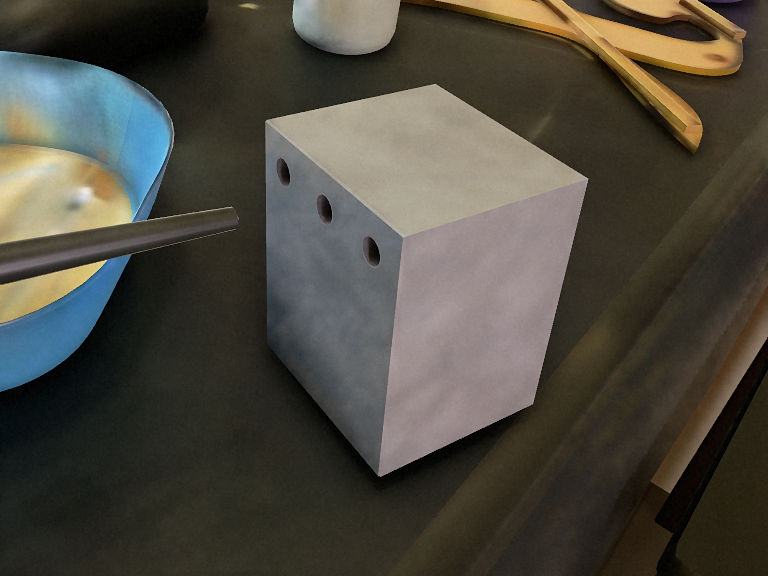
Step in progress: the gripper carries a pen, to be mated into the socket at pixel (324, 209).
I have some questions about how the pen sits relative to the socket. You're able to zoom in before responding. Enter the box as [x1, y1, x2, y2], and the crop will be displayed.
[100, 40, 420, 360]
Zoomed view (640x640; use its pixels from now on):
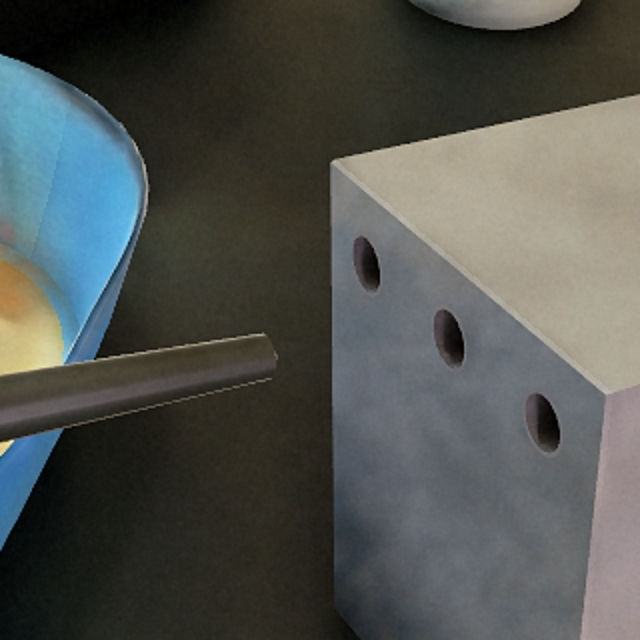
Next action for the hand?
Swing the pen's back end 4 degrees down in the image and 3 degrees away from the camera, pivoting on its leading end. Shift the pen 2.8 mm down in the image and 7.3 mm away from the camera. Then push it straight in.
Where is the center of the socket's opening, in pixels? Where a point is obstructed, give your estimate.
[448, 338]
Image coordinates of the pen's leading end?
[276, 354]
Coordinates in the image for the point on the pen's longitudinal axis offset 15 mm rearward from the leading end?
[112, 386]
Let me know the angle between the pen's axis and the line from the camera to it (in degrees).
65 degrees
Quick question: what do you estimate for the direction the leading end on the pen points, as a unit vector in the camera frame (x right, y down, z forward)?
[0.81, -0.22, 0.55]
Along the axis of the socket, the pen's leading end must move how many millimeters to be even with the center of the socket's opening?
20.4 mm
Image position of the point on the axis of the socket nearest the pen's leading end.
[256, 392]
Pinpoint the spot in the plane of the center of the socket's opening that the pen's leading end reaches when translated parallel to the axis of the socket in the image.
[475, 300]
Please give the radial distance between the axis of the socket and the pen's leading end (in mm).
7.8 mm
